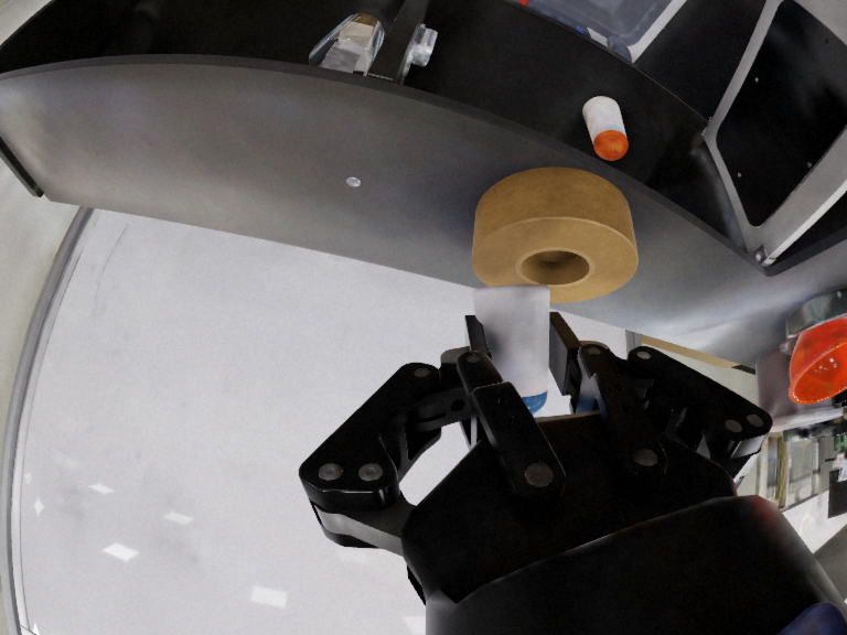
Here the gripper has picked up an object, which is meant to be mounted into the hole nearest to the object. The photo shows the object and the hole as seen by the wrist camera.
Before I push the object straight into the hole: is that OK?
No. Tilt the object's back end 4.8° to the left and 21.9° nearer to the camera, pivoting on its leading end. Shift the object 21 mm to the right and 18 mm further from the camera. Then slide it straight in.
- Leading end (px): (510, 287)
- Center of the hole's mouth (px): (555, 269)
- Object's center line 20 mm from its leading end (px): (513, 332)
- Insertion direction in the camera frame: [0.14, -0.93, 0.35]
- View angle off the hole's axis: 60.8°
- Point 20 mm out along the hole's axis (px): (555, 305)
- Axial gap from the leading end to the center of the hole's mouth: 20 mm
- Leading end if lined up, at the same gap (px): (555, 304)
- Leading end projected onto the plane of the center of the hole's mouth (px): (512, 249)
